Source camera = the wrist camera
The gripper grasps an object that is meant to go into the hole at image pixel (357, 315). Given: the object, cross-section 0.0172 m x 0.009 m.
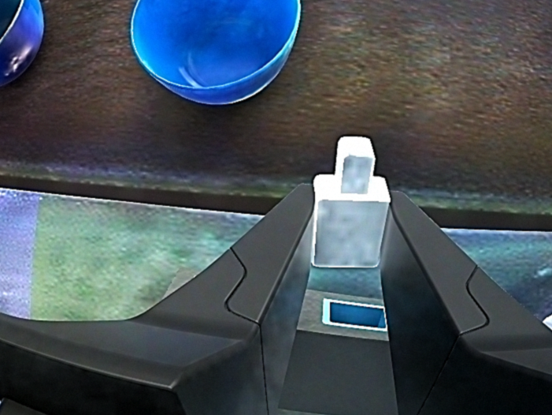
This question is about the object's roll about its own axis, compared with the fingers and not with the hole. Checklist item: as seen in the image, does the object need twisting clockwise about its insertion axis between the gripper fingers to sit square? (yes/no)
Yes
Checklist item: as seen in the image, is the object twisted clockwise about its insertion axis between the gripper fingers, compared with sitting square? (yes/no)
No
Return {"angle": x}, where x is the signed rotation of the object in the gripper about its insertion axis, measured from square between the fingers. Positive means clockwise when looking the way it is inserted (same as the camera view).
{"angle": -5}
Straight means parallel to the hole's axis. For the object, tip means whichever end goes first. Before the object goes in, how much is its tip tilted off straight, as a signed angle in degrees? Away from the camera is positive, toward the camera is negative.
+11°
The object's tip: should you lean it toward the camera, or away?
toward
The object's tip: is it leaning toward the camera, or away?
away
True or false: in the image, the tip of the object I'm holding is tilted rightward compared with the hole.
True
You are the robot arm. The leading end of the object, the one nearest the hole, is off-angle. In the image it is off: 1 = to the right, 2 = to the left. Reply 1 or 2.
1
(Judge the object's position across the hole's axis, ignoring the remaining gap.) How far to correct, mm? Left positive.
-8 mm
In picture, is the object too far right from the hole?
No
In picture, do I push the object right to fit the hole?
Yes
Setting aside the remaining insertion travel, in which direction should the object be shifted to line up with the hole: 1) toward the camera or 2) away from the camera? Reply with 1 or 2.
2
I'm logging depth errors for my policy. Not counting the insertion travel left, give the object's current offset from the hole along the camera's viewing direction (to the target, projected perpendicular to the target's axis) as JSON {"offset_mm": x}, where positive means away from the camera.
{"offset_mm": -13}
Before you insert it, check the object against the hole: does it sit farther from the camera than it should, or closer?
Closer
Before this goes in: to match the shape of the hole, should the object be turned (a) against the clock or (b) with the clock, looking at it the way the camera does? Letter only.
b
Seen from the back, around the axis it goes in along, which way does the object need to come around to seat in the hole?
Clockwise
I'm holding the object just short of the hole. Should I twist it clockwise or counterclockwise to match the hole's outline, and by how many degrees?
Clockwise, 5 degrees.
